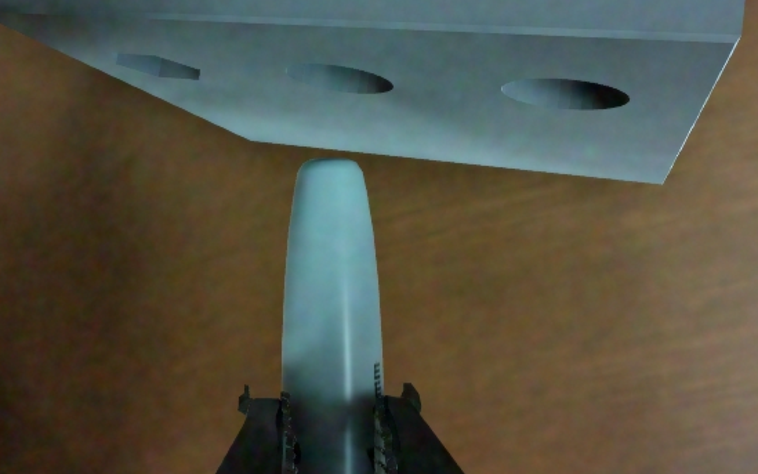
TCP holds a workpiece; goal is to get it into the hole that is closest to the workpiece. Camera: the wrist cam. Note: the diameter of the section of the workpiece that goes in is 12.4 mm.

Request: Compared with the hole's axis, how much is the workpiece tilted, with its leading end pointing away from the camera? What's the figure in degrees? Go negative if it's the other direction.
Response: -2.8

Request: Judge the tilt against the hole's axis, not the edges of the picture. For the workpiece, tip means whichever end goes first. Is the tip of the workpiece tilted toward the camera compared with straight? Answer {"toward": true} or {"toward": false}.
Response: {"toward": true}

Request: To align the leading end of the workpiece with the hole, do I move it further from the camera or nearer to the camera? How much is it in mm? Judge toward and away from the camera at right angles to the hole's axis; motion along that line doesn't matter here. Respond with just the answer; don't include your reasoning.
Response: 9 mm further

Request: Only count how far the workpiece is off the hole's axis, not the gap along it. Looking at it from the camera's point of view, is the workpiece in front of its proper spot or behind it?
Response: front
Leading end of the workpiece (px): (329, 159)
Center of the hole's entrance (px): (339, 79)
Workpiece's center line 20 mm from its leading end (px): (331, 324)
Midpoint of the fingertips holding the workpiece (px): (334, 441)
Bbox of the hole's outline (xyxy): [285, 63, 393, 93]
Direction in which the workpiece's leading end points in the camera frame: [-0.01, -1.00, 0.07]
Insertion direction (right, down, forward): [0.16, -0.98, 0.11]
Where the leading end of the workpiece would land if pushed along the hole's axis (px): (344, 63)
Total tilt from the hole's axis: 10.0°
